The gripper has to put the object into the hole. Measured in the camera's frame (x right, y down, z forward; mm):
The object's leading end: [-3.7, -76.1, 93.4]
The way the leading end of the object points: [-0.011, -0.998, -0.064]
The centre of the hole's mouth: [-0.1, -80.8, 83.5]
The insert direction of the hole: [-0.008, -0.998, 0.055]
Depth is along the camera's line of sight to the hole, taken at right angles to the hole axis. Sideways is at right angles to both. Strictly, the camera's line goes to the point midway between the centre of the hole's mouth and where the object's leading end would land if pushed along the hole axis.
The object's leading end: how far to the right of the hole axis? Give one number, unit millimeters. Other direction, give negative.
-3.5
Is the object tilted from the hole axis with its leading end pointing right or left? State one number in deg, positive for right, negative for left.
-0.3
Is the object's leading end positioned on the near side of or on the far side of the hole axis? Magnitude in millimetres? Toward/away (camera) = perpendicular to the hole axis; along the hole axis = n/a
10.2 mm to the far side
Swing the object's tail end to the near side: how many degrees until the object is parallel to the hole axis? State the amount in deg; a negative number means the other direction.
6.8
